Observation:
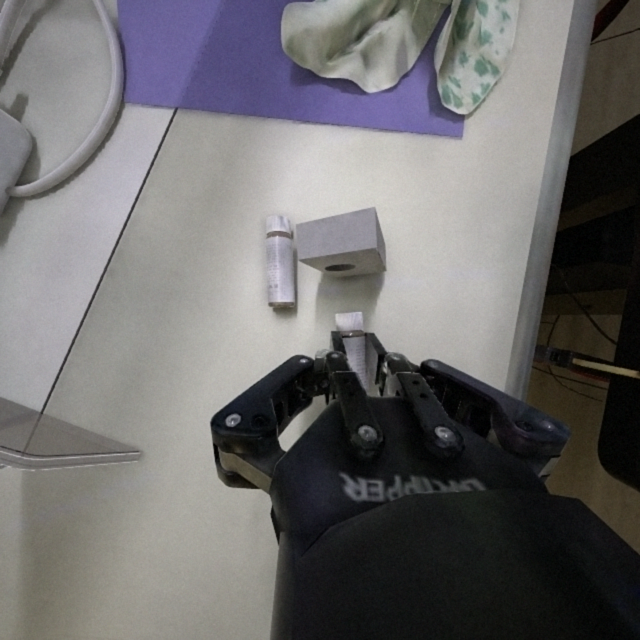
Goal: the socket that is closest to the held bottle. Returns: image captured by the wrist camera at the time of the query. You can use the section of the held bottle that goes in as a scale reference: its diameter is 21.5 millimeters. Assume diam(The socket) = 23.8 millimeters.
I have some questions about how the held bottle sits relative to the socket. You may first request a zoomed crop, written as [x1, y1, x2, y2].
[260, 240, 440, 420]
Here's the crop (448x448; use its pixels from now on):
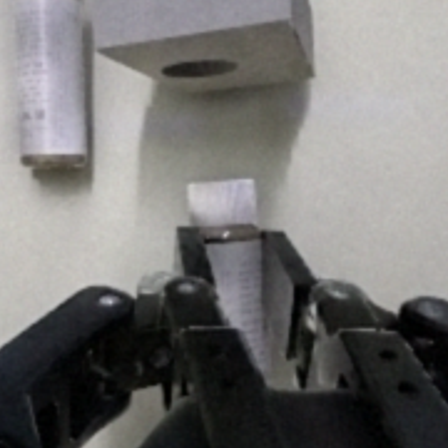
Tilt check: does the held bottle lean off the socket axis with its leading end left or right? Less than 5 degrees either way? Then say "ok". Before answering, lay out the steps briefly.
Leading end at (220, 182)
30 mm back along its center line: (227, 275)
If it were straight, that would be at (225, 275)
The difference has a component of 1.8 px right
At about 3.15 px/mm, that's 1.8 / 3.15 = 0.6 mm
Its rear end leans asin(0.6 / 30) = 1° that way, so its leading end points left
Final answer: ok
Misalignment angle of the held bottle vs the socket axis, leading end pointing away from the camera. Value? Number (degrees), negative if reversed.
1
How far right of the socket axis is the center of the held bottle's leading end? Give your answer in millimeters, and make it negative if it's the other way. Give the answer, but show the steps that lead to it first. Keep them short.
Leading end at (220, 182), socket at (199, 69)
Gap along the axis ≈ 34.8 mm
Pushed straight in, it lands at (215, 73)
Its miss has a component of 15.4 px right
Scale that way ≈ 3.22 px/mm
Offset = 15.4 / 3.22 = 4.8 mm
Final answer: 4.8
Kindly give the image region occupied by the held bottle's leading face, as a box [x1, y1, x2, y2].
[187, 179, 254, 184]
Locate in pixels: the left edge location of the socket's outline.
(160, 72)
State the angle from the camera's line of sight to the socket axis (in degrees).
78 degrees
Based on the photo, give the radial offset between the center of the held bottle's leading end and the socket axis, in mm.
8.4 mm
